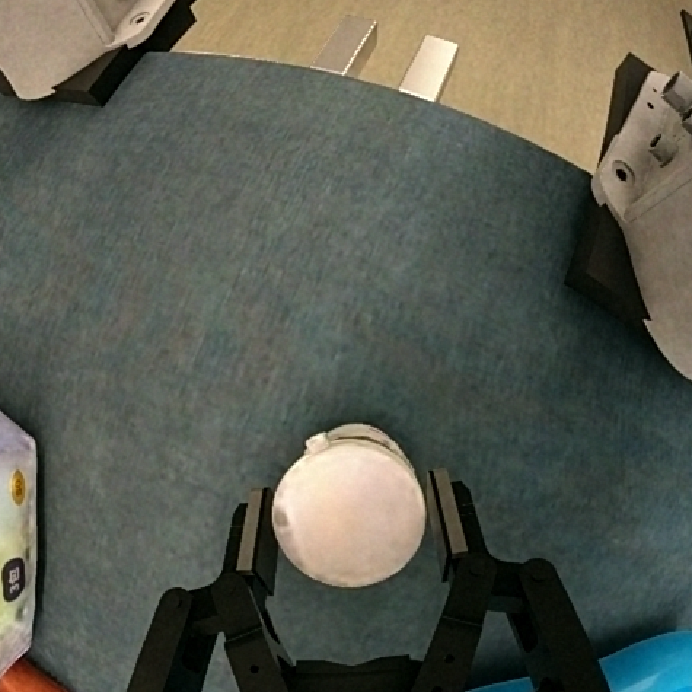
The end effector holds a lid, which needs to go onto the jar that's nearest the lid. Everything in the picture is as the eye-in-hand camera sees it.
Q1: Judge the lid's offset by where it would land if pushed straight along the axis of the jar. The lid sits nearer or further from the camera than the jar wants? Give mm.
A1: Further, 2.5 mm.
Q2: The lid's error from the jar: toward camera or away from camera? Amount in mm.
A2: Away from camera, 2.5 mm.
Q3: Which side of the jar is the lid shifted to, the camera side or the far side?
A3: The far side, 2.5 mm.
